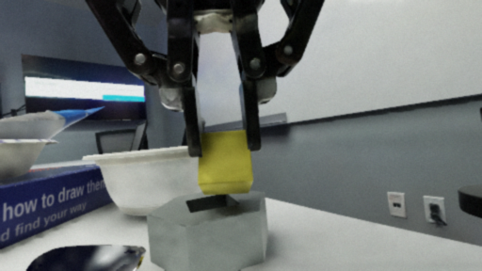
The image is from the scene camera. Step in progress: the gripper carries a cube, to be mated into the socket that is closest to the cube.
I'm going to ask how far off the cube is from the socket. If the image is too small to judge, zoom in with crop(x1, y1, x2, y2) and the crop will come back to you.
crop(160, 81, 350, 271)
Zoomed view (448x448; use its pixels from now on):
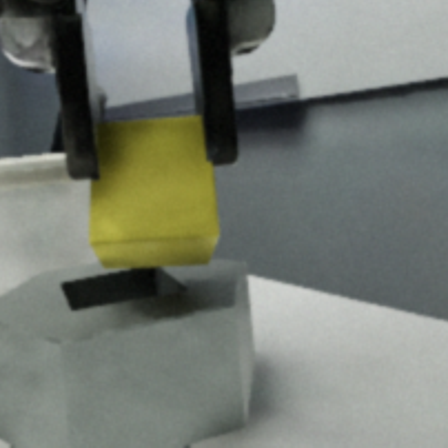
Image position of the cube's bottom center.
[155, 255]
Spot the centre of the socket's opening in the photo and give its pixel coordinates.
[119, 285]
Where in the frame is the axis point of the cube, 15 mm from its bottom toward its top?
[153, 194]
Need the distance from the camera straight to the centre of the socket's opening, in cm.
14.5 cm
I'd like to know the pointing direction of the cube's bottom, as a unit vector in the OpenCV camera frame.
[0.06, 0.90, -0.43]
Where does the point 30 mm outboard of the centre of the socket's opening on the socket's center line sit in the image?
[109, 172]
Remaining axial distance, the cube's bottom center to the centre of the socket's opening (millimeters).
10.5 mm
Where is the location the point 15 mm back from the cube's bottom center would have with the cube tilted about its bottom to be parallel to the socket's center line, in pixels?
[149, 191]
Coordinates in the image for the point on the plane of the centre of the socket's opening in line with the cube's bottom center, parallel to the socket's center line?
[160, 300]
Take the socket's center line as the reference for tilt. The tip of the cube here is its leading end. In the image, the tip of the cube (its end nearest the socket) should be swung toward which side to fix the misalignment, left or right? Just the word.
right
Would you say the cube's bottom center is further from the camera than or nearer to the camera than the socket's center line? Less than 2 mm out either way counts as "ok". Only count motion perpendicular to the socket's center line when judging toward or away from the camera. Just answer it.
Nearer
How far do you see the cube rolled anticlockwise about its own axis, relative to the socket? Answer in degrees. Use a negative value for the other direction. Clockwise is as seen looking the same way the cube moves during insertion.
-16
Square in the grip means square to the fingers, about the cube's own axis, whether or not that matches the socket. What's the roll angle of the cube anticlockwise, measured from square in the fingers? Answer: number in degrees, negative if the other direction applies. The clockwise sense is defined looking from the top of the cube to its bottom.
+1
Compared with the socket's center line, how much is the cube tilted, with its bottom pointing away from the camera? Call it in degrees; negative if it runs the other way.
-24
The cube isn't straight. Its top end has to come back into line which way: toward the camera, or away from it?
toward
